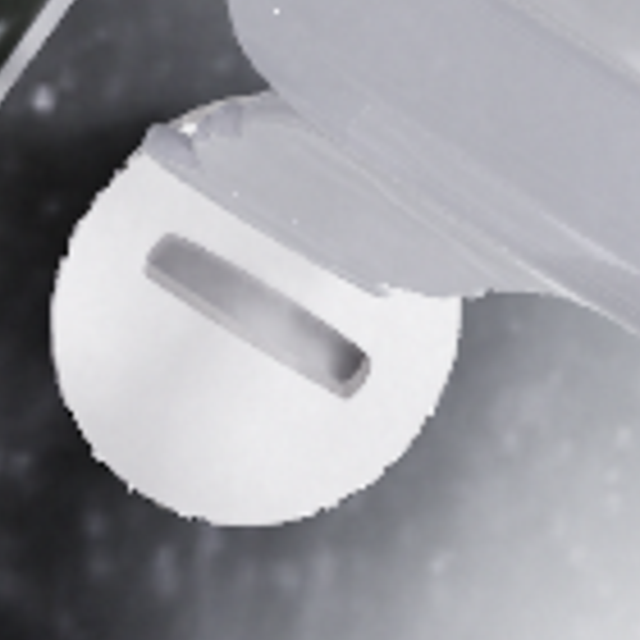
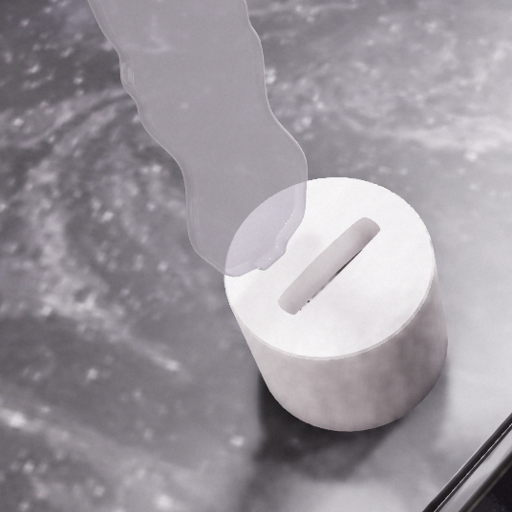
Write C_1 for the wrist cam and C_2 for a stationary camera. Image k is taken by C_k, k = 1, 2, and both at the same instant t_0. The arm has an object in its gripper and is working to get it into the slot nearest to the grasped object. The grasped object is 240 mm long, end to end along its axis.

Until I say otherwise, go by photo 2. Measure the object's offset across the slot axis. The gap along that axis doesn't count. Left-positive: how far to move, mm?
-10.3 mm

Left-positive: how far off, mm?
10.3 mm

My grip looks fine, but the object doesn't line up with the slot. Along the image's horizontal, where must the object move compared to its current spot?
To the right of it.

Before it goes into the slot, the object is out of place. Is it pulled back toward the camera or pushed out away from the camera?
Pushed out

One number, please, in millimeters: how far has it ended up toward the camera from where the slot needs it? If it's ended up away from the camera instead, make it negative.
-3.7 mm

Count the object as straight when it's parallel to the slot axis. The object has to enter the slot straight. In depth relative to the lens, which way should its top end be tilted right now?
Toward the lens

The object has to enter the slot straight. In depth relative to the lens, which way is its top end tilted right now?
Away from the lens
